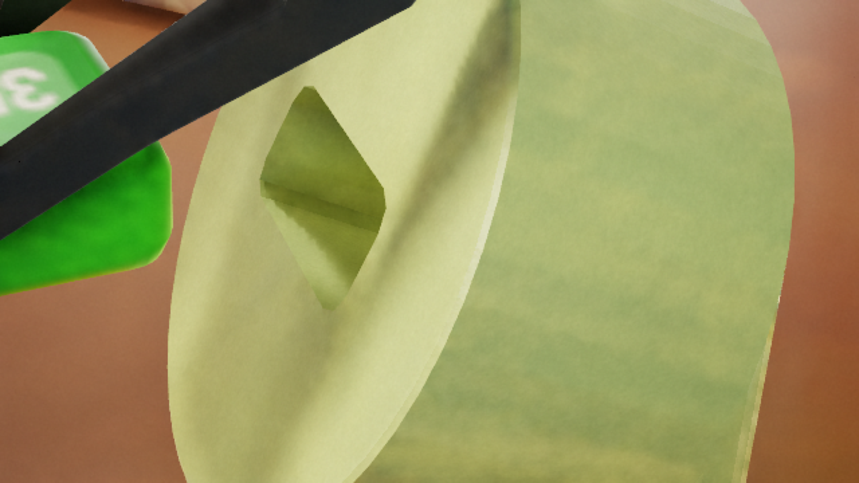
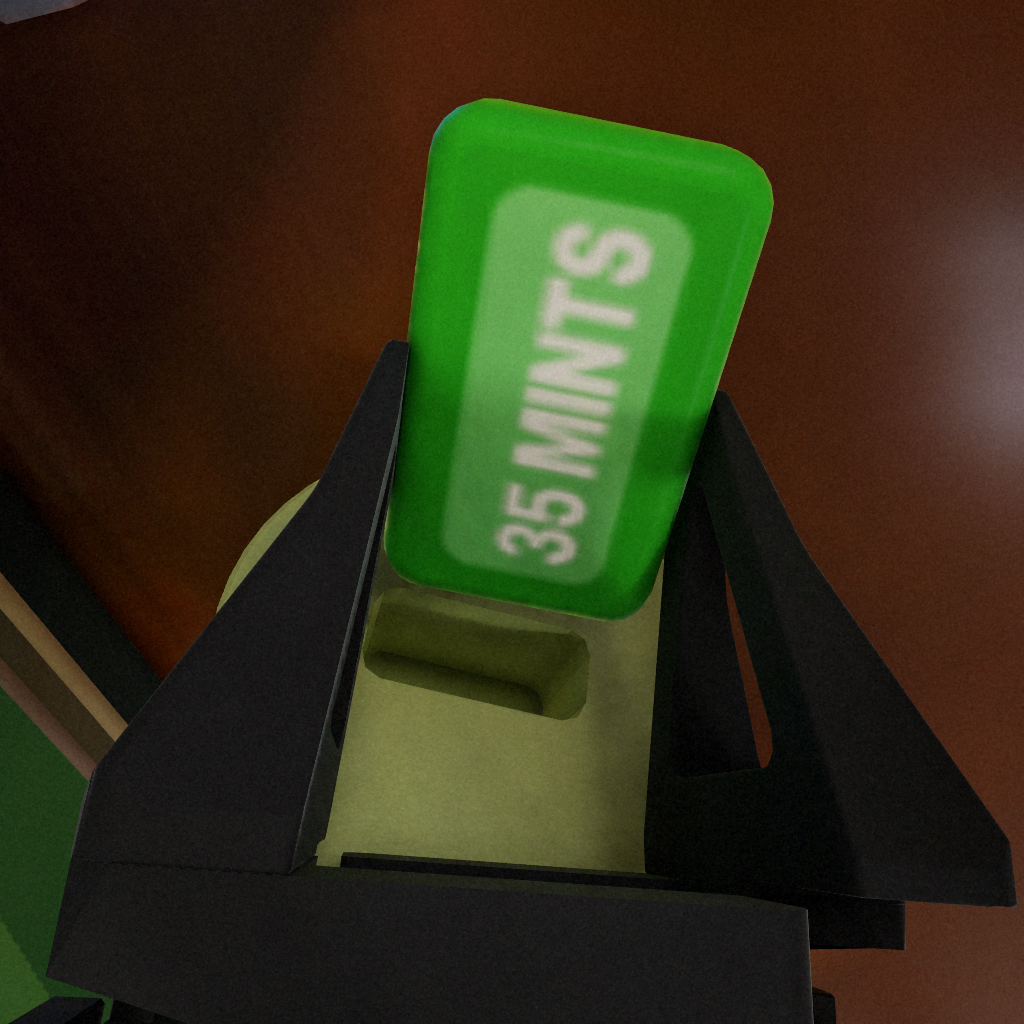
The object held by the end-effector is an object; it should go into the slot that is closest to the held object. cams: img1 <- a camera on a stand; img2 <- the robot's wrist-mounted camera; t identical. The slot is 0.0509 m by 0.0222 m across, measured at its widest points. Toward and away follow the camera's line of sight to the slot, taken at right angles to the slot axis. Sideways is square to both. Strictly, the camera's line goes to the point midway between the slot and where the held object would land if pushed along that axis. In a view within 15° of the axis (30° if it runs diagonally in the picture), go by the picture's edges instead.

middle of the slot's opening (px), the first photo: (318, 192)
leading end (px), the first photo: (134, 136)
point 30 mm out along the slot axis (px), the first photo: (152, 138)
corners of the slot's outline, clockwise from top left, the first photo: (305, 74), (393, 202), (332, 324), (253, 183)
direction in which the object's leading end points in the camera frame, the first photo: [0.90, -0.19, 0.39]
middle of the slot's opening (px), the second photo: (480, 652)
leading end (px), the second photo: (513, 583)
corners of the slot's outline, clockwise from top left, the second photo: (379, 582), (592, 635), (584, 725), (356, 672)
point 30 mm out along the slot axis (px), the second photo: (516, 593)
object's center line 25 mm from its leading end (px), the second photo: (538, 466)
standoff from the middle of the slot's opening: 33.4 mm
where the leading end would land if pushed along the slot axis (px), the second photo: (473, 651)
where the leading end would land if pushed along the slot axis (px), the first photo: (320, 196)
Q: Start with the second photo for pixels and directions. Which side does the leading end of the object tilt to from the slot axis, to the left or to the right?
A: right
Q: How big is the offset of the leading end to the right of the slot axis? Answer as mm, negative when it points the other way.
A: -1.5
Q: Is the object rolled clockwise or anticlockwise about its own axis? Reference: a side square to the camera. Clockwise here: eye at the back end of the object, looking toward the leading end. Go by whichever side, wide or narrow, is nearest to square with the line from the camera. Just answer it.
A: anticlockwise
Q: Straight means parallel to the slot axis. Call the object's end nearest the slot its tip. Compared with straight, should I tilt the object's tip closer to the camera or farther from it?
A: Farther from the camera.
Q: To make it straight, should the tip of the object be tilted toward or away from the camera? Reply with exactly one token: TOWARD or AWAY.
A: AWAY
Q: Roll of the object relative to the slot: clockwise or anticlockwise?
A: clockwise
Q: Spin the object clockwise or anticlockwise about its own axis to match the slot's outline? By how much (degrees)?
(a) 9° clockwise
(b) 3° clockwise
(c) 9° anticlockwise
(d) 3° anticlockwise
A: d
